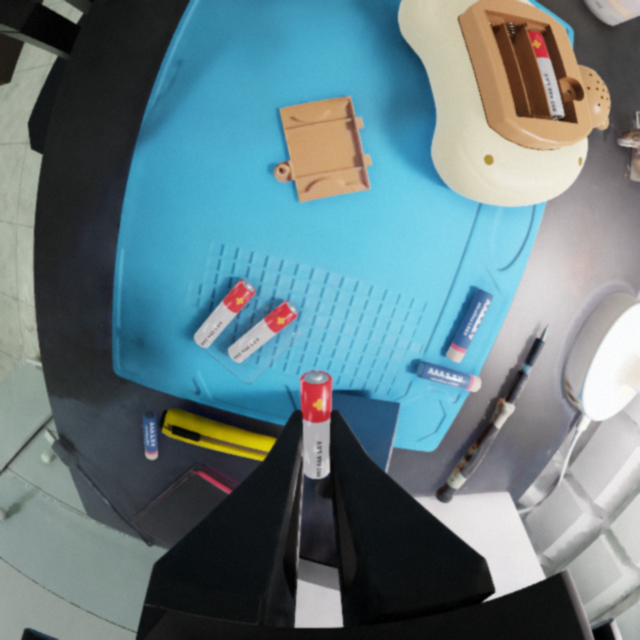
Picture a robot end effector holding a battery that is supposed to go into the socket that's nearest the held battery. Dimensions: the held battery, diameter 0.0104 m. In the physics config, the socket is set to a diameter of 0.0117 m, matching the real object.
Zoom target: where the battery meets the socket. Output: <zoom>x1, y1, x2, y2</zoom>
<zoom>220, 380, 380, 540</zoom>
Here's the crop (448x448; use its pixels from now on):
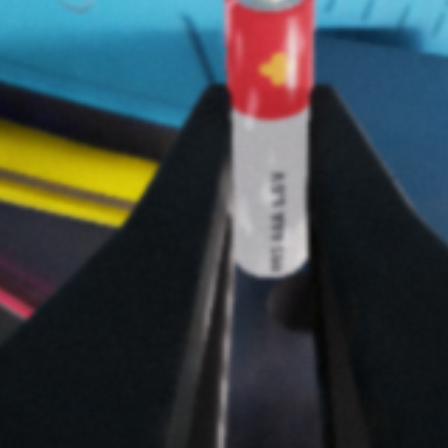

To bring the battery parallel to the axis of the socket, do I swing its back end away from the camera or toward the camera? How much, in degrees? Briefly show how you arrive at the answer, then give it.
Leading end at (270, 253)
30 mm back along its center line: (269, 84)
If it were straight, that would be at (265, 87)
The difference has a component of 3.3 px away from the camera
At about 4.88 px/mm, that's 3.3 / 4.88 = 0.7 mm
Its back end leans asin(0.7 / 30) = 1° that way, so its leading end points toward the camera
=> toward, 1°

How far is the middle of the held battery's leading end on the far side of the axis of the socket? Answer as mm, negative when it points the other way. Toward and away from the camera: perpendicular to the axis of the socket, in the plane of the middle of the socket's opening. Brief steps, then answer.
Leading end at (270, 253), socket at (308, 302)
Gap along the axis ≈ 6.8 mm
Pushed straight in, it lands at (271, 283)
Its miss has a component of 18.7 px away from the camera
Scale that way ≈ 5.13 px/mm
Offset = 18.7 / 5.13 = 3.6 mm
=> 3.6

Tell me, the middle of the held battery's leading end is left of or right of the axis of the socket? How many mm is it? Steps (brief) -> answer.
Leading end at (270, 253), socket at (308, 302)
Gap along the axis ≈ 6.8 mm
Pushed straight in, it lands at (271, 283)
Its miss has a component of 37.5 px left
Scale that way ≈ 6.99 px/mm
Offset = 37.5 / 6.99 = 5.4 mm
=> left, 5.4 mm

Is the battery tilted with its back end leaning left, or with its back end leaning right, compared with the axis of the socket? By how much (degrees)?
right, 1°

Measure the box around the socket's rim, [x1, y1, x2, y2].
[267, 272, 350, 333]

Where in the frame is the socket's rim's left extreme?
(267, 302)

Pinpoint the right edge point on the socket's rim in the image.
(350, 301)

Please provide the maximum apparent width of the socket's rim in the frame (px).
82 px

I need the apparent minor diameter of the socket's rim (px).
61 px

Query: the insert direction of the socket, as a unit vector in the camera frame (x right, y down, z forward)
[0.01, 0.94, 0.35]

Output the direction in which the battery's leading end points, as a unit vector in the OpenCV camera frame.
[0.00, 0.95, 0.33]

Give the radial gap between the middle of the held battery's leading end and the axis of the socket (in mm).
6.5 mm
